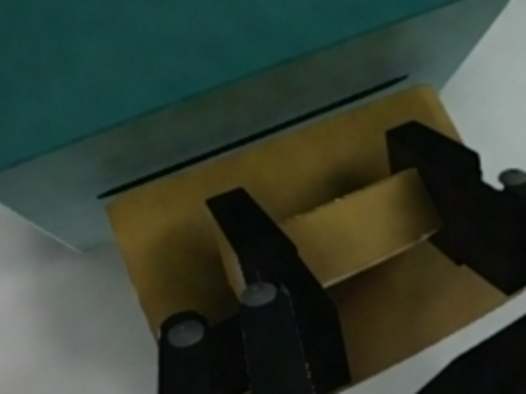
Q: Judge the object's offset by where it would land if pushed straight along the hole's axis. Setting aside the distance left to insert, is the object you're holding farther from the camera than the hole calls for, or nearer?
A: Nearer
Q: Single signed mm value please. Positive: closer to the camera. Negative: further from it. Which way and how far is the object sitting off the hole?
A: 7.2
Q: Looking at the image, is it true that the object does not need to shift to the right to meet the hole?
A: Yes
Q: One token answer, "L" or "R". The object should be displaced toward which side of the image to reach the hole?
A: L
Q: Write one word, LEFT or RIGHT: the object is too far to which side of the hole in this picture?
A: RIGHT
